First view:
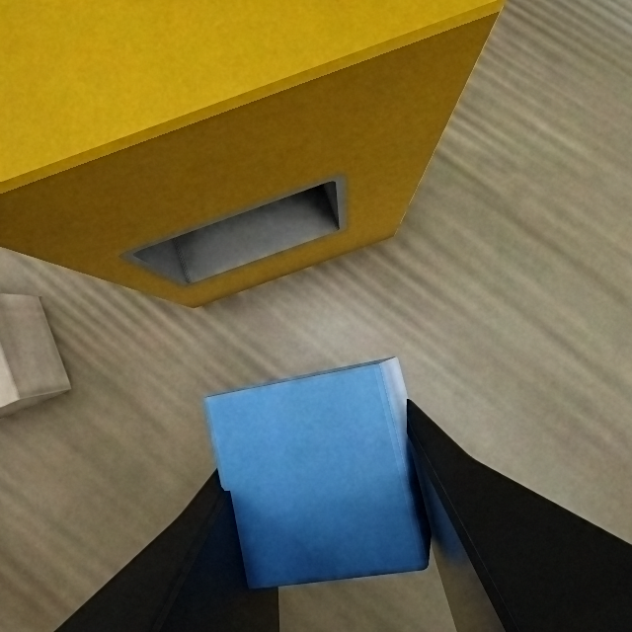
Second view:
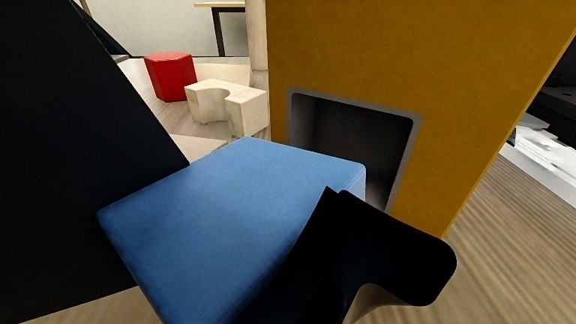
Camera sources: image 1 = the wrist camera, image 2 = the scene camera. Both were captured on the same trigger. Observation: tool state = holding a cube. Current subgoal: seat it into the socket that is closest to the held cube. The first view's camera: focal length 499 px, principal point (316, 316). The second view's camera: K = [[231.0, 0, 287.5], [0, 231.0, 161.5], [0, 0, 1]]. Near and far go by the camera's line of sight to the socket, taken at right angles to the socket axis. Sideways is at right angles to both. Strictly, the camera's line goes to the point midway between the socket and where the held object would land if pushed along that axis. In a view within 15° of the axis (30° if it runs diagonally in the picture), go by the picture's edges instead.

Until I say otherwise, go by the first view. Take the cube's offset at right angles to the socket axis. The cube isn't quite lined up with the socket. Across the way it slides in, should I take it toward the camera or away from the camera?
away
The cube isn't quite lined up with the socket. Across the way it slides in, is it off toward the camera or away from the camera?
toward
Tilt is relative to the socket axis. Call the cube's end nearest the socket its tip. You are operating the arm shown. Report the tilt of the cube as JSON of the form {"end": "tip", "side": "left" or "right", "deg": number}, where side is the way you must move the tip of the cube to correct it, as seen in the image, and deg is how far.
{"end": "tip", "side": "left", "deg": 8}
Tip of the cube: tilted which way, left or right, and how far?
8° to the right
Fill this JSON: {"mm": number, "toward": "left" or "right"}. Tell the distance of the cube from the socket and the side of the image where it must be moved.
{"mm": 1.9, "toward": "left"}
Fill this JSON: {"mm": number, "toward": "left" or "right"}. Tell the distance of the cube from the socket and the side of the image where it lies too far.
{"mm": 1.9, "toward": "right"}
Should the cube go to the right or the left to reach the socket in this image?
The left
